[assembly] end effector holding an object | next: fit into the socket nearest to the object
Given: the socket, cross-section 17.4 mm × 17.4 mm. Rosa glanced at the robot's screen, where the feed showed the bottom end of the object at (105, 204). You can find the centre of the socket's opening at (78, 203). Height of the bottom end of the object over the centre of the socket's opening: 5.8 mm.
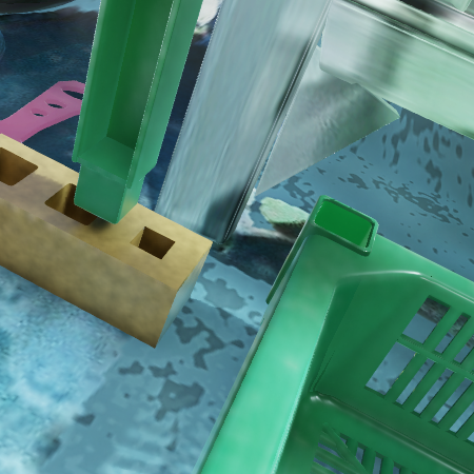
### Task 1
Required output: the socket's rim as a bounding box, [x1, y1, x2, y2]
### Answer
[42, 182, 111, 226]
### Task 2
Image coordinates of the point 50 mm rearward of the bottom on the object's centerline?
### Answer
(138, 68)
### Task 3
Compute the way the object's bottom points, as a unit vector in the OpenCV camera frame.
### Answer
[-0.29, 0.72, 0.63]
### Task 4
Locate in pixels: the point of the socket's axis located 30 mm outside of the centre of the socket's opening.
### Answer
(94, 129)
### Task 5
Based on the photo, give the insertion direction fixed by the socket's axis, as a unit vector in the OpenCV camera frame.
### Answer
[-0.31, 0.72, 0.62]
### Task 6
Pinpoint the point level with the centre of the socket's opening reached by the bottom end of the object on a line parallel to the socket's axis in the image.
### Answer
(102, 218)
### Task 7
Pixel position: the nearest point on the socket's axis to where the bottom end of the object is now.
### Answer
(81, 190)
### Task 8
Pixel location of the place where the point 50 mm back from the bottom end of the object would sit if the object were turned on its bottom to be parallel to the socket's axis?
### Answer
(140, 69)
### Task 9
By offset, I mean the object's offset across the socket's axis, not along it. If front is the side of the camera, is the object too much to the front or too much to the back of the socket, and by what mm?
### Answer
Too much to the front, 4.6 mm.
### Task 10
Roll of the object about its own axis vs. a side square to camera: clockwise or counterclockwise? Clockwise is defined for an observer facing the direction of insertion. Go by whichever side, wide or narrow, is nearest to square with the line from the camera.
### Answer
clockwise
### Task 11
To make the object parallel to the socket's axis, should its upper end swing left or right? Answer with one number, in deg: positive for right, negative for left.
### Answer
1
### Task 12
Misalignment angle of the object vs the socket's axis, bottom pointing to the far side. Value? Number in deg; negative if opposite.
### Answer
0
